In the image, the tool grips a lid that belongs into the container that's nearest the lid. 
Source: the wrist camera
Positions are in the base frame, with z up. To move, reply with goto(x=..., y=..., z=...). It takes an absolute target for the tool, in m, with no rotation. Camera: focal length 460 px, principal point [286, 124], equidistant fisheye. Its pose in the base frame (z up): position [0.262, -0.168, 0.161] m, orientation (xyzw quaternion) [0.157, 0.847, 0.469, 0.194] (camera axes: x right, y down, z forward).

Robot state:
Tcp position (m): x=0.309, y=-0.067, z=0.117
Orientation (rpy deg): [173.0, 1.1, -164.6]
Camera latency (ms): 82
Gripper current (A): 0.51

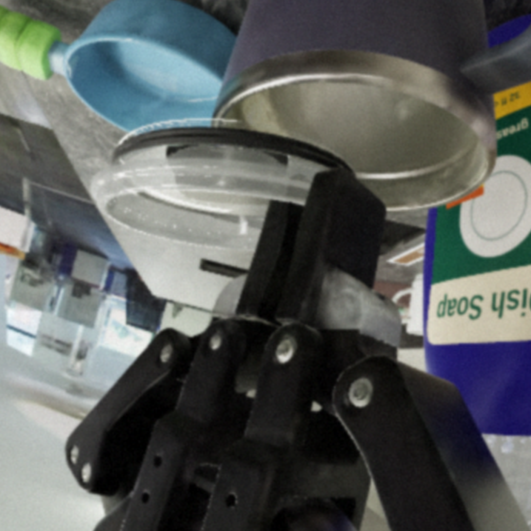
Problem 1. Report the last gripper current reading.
0.51 A
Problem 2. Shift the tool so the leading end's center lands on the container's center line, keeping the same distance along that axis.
goto(x=0.273, y=-0.057, z=0.117)
